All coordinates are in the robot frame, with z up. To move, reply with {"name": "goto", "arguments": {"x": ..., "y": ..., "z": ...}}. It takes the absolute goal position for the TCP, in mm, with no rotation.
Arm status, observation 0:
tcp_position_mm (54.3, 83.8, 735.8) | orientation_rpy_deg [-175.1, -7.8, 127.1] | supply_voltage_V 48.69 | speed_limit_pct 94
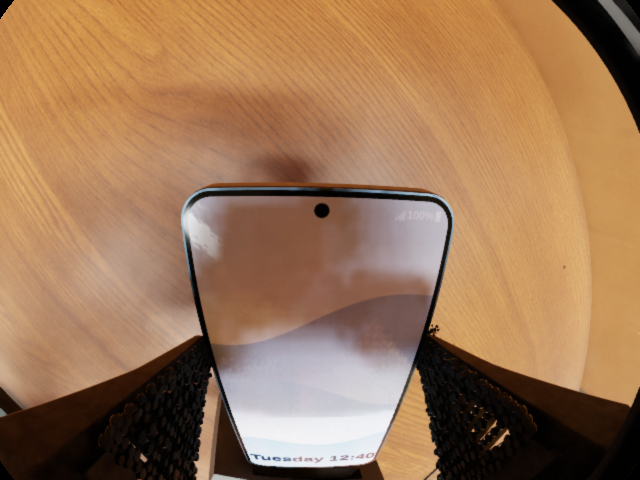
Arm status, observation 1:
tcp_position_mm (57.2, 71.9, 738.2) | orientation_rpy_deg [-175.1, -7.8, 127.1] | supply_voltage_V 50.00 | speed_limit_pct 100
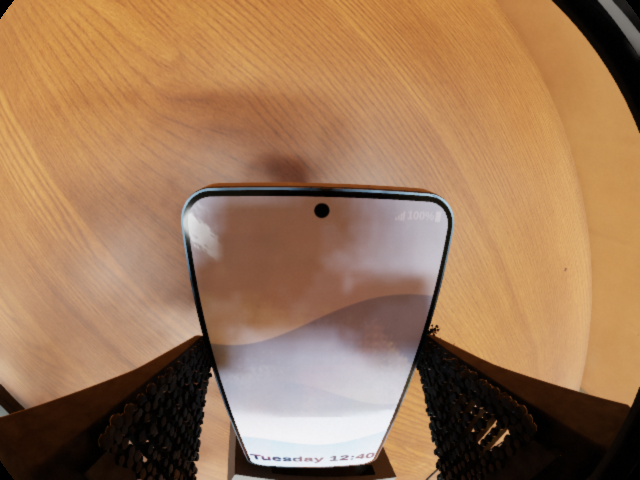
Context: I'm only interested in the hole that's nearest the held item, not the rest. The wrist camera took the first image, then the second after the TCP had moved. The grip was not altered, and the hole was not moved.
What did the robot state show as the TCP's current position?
(57.2, 71.9, 738.2)
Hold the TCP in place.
{"name": "goto", "arguments": {"x": 57.2, "y": 71.9, "z": 738.2}}
